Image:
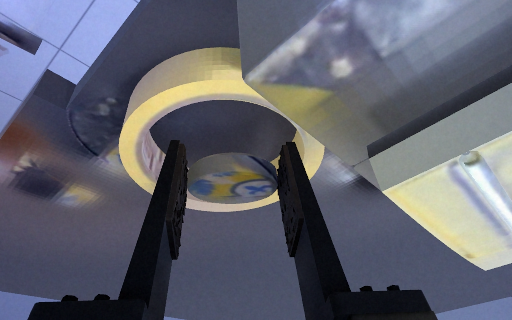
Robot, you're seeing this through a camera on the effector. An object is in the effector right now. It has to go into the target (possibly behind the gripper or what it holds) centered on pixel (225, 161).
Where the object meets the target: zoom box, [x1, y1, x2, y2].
[140, 10, 450, 320]
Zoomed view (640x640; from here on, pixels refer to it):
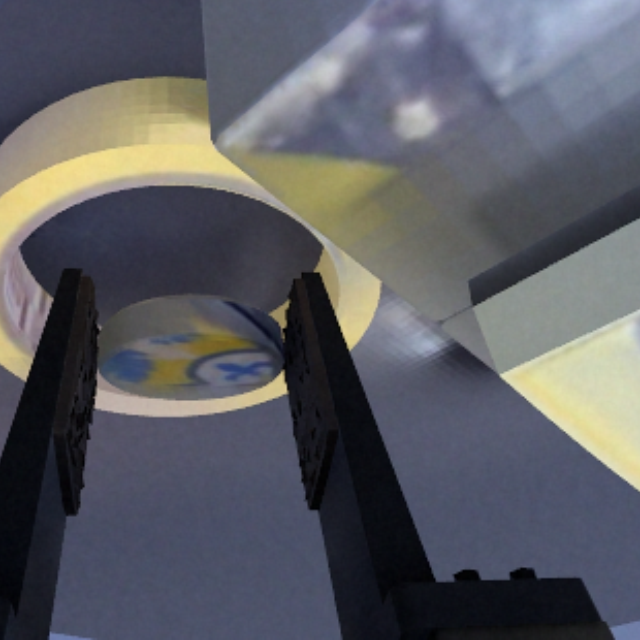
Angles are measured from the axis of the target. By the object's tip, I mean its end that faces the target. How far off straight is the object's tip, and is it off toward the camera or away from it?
14°, toward the camera
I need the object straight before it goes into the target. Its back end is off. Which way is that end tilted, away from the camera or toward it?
Away from the camera.
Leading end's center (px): [191, 330]
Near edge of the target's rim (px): [170, 184]
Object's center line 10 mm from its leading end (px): [191, 369]
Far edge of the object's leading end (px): [191, 362]
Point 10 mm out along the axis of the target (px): [175, 345]
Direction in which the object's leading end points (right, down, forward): [-0.04, -0.90, 0.43]
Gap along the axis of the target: 5 mm
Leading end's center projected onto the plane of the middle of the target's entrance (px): [191, 315]
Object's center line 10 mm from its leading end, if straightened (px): [192, 364]
